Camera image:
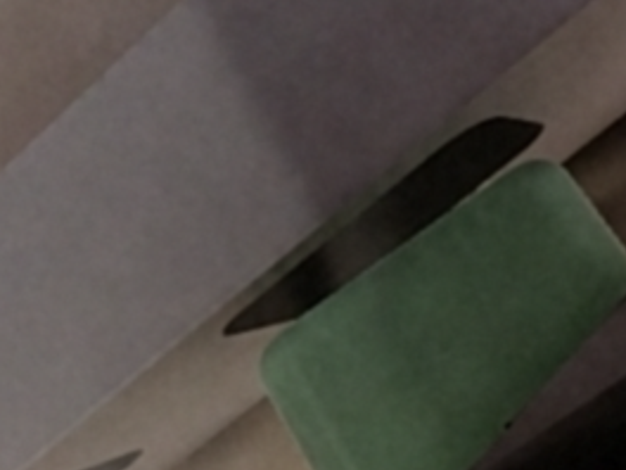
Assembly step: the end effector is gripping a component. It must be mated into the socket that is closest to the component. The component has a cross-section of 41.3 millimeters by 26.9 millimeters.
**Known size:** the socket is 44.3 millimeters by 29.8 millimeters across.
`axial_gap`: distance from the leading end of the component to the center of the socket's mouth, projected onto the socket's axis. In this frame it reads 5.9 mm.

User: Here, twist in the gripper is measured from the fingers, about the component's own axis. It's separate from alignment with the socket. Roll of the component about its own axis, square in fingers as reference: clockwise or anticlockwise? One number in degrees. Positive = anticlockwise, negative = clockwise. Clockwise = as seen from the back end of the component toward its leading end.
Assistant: -20

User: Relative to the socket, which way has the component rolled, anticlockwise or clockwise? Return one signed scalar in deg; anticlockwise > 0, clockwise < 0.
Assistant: -16

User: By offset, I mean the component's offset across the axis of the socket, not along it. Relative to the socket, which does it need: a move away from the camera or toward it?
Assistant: away

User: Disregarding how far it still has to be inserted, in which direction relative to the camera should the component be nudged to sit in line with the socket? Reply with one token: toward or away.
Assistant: away

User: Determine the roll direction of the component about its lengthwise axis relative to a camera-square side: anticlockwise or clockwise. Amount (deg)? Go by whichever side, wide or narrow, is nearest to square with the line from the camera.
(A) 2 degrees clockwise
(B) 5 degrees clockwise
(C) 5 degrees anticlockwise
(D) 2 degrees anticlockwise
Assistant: C

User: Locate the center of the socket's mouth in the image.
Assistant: (389, 227)

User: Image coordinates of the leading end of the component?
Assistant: (410, 259)

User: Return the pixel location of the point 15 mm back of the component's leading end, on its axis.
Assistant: (483, 369)

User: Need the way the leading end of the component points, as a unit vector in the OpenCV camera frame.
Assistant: [-0.54, -0.76, 0.36]

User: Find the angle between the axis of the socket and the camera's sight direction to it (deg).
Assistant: 78

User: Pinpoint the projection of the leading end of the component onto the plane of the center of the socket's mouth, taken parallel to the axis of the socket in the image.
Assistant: (384, 219)
